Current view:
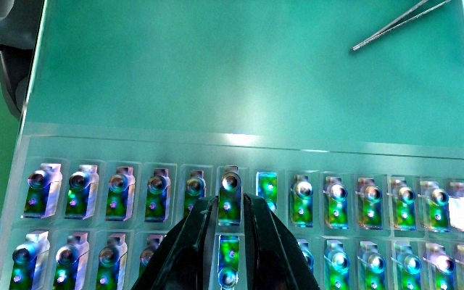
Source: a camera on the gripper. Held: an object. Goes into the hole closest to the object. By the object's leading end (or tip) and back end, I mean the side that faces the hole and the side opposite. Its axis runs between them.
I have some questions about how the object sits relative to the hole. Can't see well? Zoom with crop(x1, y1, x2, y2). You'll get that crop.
crop(130, 100, 290, 260)
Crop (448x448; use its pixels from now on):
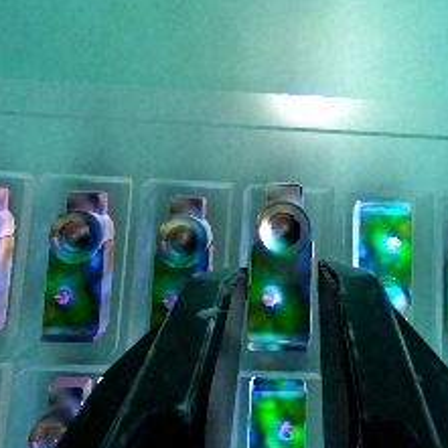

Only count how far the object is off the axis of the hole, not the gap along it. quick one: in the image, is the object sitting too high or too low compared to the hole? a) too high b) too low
a

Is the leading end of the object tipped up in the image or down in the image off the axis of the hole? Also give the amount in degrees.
6° down

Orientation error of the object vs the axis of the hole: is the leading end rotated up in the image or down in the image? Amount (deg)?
6° down

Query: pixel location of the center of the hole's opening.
(285, 274)

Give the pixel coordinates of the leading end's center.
(281, 260)

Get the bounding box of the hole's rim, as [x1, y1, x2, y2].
[232, 182, 334, 369]

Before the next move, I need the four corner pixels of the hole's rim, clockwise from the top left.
(243, 182), (334, 187), (327, 369), (232, 365)

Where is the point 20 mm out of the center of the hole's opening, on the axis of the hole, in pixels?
(290, 296)

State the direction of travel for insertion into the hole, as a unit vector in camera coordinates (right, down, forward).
[-0.05, 0.12, 0.99]

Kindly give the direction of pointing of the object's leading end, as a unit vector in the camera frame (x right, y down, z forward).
[0.00, 0.23, 0.97]

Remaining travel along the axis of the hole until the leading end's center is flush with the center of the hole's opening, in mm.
Hard to tell when looking along the axis: roughly 0 to 9 mm. A side view would help.

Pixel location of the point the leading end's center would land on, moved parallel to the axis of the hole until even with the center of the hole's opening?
(281, 256)

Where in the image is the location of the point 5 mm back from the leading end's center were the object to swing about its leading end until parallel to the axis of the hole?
(282, 264)
